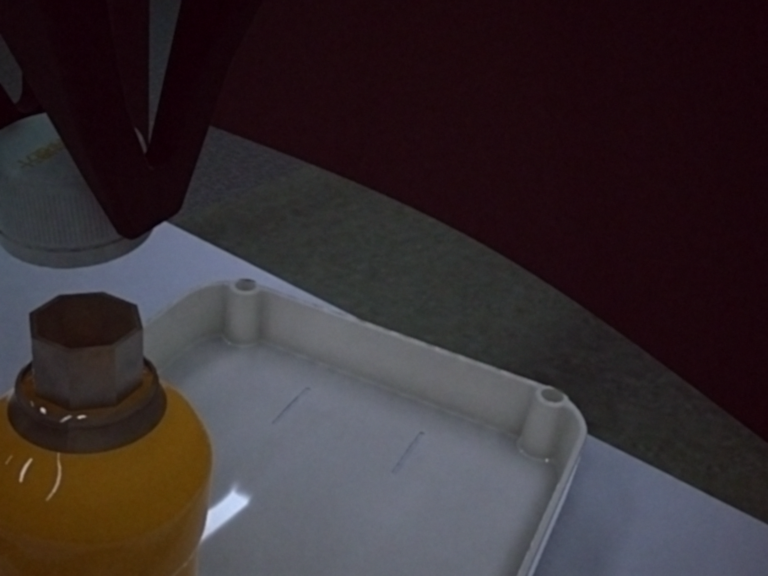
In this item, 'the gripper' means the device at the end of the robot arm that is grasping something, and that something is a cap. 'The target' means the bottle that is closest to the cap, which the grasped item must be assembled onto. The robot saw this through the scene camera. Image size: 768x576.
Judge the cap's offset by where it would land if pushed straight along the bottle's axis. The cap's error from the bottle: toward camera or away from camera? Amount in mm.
Toward camera, 7.3 mm.
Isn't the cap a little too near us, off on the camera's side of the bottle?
Yes
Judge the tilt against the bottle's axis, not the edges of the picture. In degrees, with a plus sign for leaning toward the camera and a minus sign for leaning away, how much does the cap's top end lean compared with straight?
+4.4°
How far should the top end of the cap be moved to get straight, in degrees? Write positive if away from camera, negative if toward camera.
+4.4°
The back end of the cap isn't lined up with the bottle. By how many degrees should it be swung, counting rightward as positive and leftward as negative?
+5.5°
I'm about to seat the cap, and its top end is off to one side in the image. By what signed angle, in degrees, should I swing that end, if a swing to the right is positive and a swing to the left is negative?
5.5°
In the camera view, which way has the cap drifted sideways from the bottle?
To the left
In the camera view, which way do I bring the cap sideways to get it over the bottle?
To the right
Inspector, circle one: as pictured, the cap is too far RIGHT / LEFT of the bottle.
Left
